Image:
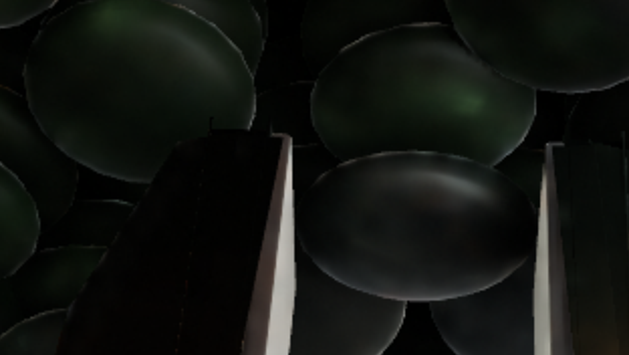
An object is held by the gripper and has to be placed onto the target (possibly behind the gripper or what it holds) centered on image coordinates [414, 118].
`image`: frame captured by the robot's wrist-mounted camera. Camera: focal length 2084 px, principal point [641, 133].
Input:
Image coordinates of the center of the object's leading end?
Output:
[418, 207]
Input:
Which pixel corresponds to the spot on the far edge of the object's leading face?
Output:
[416, 266]
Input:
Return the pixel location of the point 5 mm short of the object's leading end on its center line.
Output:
[415, 257]
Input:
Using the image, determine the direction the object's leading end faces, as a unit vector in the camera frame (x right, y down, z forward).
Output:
[-0.02, -0.84, 0.54]
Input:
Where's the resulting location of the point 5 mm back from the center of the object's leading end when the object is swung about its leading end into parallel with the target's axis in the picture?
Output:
[416, 246]
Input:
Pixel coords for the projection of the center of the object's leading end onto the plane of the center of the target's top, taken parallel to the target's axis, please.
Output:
[420, 135]
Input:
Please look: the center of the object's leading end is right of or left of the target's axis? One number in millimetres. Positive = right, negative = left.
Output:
+0.6
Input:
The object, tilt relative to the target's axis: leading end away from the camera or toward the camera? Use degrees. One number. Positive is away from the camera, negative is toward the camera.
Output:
-17
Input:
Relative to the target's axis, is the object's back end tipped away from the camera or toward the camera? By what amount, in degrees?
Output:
17° away
